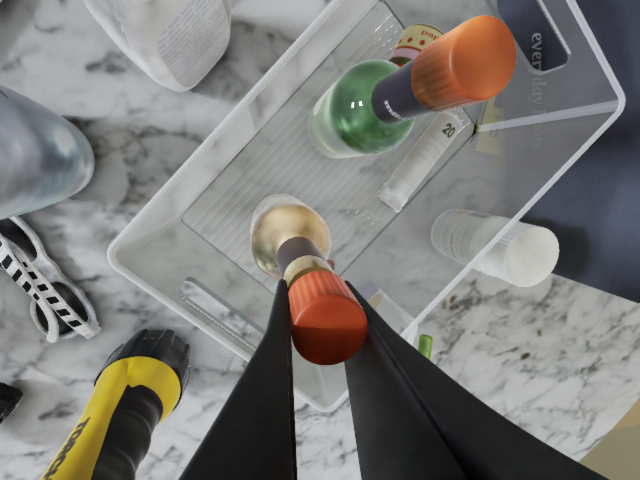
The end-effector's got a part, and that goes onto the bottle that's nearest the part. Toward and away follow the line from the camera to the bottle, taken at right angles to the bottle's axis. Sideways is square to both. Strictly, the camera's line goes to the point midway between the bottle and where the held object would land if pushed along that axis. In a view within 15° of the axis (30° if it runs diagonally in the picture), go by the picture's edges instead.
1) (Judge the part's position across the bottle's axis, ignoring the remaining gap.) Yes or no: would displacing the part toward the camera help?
Yes
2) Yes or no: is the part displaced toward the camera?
No
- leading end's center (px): x=318, y=301
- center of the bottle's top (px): x=314, y=292
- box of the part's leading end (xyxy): [285, 270, 349, 331]
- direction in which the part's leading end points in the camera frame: [-0.18, -0.22, 0.96]
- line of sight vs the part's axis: 26°
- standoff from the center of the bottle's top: 3.7 mm
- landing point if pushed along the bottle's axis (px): x=316, y=297
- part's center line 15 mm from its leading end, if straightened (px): x=327, y=321
